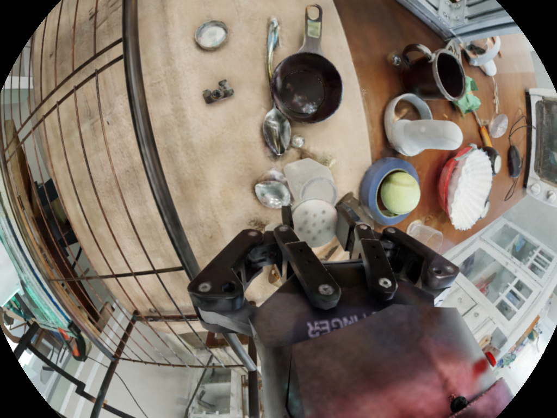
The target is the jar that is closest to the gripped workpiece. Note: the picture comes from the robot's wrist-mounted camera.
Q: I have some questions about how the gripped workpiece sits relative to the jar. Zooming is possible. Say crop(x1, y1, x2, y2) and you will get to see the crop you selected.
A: crop(240, 150, 350, 260)
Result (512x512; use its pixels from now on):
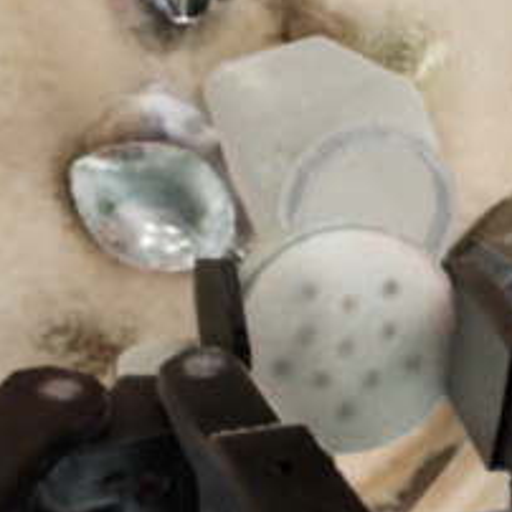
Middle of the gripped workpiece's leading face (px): (330, 324)
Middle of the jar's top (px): (378, 218)
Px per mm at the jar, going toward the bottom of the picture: 4.7
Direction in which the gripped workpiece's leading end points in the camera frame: [-0.04, -0.16, 0.99]
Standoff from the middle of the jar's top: 23.7 mm
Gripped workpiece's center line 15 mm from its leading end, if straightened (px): (350, 360)
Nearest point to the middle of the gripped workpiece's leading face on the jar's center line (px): (414, 259)
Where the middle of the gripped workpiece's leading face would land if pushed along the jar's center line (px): (303, 276)

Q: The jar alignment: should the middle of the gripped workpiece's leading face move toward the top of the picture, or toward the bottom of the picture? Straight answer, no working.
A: Up

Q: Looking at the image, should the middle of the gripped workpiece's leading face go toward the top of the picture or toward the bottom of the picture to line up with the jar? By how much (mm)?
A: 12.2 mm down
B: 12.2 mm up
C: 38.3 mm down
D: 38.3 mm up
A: B

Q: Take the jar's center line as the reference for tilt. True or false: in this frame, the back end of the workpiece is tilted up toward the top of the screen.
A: True

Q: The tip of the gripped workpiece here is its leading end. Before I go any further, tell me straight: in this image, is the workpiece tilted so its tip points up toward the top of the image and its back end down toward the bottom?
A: No
